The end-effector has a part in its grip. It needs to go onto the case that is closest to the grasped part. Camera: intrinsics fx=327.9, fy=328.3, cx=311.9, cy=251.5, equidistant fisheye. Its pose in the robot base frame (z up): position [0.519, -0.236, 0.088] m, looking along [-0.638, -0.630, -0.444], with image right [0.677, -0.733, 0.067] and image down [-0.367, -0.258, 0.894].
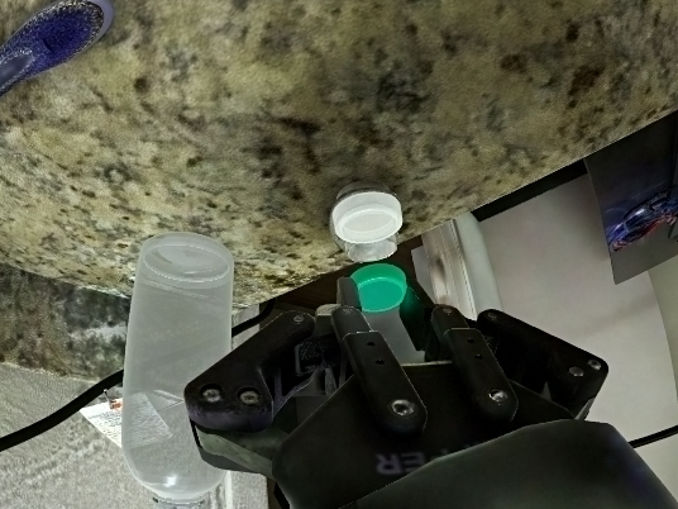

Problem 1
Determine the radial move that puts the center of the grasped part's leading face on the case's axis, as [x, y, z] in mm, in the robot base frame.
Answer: [2.1, 3.2, 0.0]
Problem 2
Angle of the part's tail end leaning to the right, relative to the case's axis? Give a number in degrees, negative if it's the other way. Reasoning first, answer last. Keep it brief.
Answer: Leading end at (376, 283)
10 mm back along its center line: (378, 298)
If it were straight, that would be at (379, 301)
The difference has a component of 0.0 px to the left
At about 1.96 px/mm, that's 0.0 / 1.96 = 0.0 mm
Its tail end leans asin(0.0 / 10) = 0° that way
So: 0
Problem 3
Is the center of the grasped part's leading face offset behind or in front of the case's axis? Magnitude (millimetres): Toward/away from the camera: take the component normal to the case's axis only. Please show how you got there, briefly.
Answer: Leading end at (376, 283), case at (371, 251)
Gap along the axis ≈ 16.7 mm
Pushed straight on, it lands at (372, 254)
Its miss has a component of 3.0 px away from the viewer
Scale that way ≈ 0.79 px/mm
Offset = 3.0 / 0.79 = 3.8 mm
So: behind, 3.8 mm
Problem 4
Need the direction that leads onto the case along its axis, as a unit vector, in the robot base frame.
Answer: [0.00, 0.00, -1.00]
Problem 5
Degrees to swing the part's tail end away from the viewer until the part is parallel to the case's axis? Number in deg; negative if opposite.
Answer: 18
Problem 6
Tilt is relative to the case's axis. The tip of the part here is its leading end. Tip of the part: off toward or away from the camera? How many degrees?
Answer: Away, 18°
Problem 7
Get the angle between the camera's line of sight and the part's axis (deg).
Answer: 52°
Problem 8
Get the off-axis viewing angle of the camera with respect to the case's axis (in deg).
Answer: 65°
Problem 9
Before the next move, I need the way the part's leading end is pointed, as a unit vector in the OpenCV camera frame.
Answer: [0.01, -0.72, 0.70]
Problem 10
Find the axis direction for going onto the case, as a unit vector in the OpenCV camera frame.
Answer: [-0.07, -0.89, 0.44]
